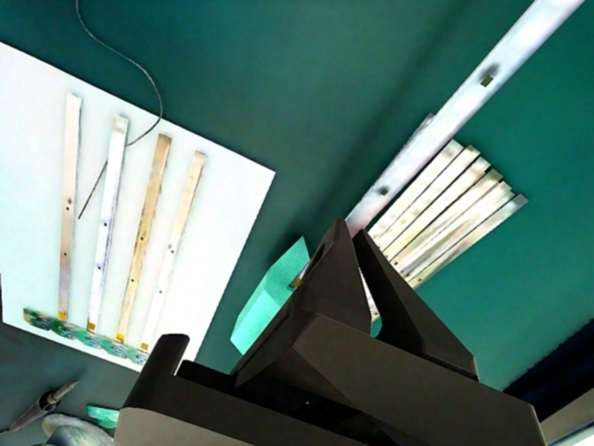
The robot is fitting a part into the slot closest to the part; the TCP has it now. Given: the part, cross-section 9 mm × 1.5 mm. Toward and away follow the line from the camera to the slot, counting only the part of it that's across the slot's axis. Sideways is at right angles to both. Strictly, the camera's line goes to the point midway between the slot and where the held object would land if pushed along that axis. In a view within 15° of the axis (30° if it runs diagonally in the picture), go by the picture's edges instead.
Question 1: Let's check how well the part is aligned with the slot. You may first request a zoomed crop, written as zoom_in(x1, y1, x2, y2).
zoom_in(260, 250, 360, 350)
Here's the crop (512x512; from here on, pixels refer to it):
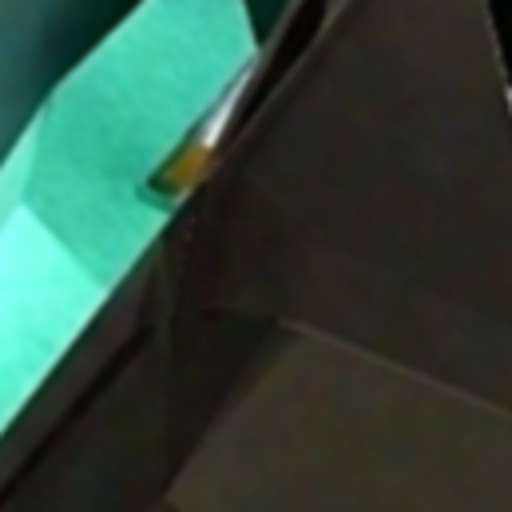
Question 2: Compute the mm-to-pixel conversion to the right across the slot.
8.4
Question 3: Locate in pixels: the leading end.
[180, 195]
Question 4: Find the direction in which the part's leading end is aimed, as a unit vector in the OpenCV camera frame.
[-0.39, 0.56, 0.73]
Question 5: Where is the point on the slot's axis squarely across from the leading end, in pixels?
[181, 197]
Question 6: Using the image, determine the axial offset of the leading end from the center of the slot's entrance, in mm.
2
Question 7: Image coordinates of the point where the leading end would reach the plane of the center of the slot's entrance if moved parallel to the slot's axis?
[172, 207]
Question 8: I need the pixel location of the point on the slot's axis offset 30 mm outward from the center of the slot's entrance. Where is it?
[300, 36]
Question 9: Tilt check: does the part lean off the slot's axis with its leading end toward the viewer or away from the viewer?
away
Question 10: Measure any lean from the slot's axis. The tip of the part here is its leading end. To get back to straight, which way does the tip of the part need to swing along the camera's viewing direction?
Toward the camera
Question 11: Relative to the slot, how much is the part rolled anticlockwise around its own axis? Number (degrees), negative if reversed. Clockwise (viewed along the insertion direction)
2
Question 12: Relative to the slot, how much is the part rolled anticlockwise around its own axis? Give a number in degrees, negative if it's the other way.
2
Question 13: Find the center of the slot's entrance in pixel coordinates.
[172, 209]
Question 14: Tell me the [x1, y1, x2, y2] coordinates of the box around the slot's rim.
[134, 184, 209, 234]
